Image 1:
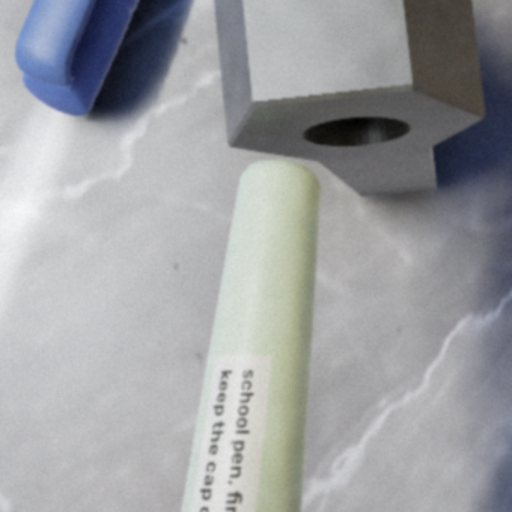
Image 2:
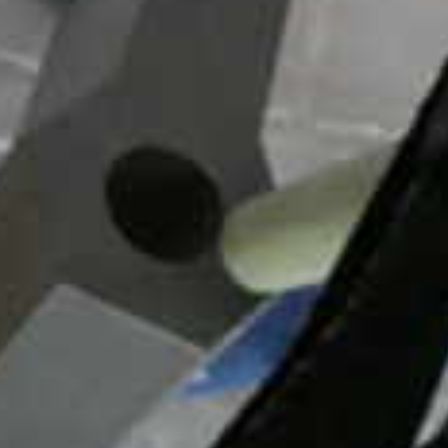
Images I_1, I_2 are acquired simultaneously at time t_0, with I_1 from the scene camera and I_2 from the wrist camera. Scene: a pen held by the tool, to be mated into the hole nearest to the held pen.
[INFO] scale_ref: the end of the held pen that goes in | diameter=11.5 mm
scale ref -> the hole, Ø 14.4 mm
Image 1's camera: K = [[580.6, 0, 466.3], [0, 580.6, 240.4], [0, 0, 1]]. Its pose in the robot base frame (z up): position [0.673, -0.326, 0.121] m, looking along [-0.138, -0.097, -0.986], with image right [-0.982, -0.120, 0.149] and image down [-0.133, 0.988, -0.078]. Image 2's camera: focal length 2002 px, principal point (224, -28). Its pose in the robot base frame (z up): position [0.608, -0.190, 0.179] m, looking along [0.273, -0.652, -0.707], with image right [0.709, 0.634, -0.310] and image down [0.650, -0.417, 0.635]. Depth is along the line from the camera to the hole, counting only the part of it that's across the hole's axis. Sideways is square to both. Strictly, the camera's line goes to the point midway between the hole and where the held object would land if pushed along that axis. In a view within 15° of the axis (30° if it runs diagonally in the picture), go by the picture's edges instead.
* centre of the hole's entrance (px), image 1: (357, 132)
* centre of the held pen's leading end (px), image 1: (282, 171)
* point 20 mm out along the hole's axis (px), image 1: (373, 280)
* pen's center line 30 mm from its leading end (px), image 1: (254, 417)
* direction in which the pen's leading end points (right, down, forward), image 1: [-0.02, -0.93, 0.37]
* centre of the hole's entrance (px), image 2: (164, 204)
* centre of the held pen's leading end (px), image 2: (254, 248)
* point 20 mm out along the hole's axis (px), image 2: (248, 108)
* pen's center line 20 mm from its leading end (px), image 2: (348, 218)
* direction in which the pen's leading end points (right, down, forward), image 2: [-0.45, 0.26, 0.85]
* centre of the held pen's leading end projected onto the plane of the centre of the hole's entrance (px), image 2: (233, 270)
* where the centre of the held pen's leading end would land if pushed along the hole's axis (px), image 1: (278, 133)
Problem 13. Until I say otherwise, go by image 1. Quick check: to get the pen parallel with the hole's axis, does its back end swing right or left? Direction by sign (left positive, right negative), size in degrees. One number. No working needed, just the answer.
-9
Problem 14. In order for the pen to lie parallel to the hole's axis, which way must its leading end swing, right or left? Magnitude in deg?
left, 9°
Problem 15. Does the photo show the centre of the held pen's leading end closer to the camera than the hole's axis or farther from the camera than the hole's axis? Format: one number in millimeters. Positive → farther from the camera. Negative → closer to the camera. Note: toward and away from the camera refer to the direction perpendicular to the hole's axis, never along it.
-2.0
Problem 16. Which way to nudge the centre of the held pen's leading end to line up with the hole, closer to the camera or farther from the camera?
farther
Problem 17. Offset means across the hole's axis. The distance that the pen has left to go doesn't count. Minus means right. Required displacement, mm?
-10.0 mm
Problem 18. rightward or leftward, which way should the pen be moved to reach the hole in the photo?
rightward
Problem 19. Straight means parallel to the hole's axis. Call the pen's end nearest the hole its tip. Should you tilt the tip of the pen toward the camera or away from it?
toward
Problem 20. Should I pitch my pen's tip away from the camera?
No.
